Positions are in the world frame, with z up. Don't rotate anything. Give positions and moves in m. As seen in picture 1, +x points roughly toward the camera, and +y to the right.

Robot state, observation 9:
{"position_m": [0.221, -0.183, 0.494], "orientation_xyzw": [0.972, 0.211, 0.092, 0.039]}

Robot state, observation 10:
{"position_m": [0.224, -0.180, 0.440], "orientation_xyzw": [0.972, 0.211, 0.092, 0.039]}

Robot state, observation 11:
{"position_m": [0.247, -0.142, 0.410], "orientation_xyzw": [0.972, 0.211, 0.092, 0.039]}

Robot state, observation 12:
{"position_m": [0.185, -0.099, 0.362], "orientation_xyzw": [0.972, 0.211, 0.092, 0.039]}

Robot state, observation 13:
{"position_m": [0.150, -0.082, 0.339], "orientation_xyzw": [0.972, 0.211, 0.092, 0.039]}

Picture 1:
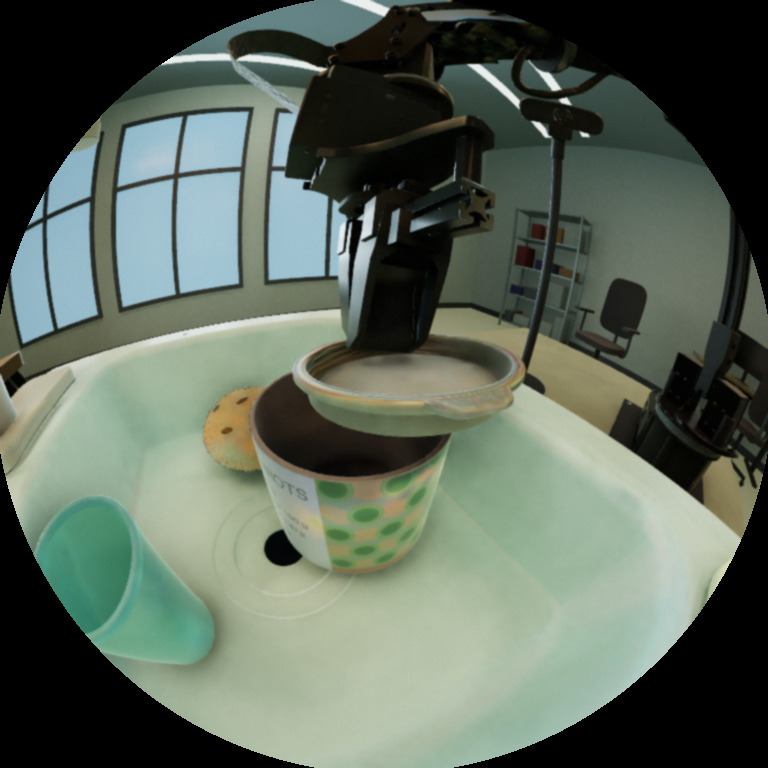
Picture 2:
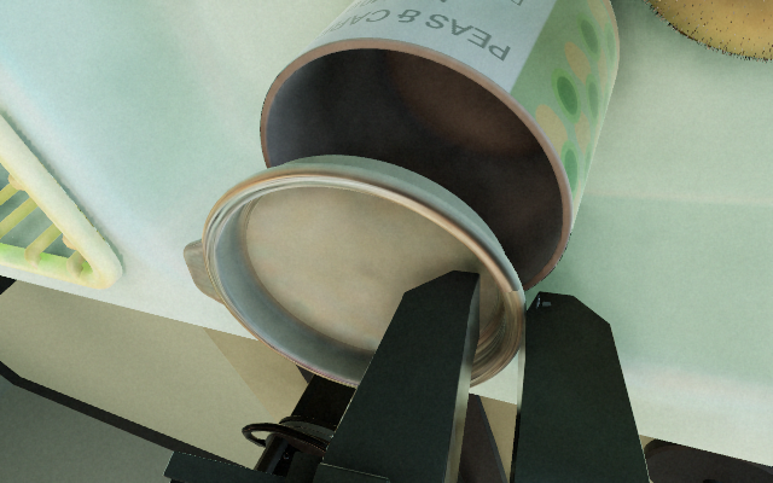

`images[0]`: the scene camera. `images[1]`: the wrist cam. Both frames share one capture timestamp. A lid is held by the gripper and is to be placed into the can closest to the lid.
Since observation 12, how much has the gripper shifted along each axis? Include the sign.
[-0.035, 0.017, -0.023]
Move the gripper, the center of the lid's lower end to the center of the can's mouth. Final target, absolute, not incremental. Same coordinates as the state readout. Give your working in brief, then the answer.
Now at [0.150, -0.082, 0.339]
Move by [0.001, -0.017, -0.008]
x: 0.150 + 0.001 = 0.151
y: -0.082 - 0.017 = -0.099
z: 0.339 - 0.008 = 0.331
So: [0.151, -0.099, 0.331]
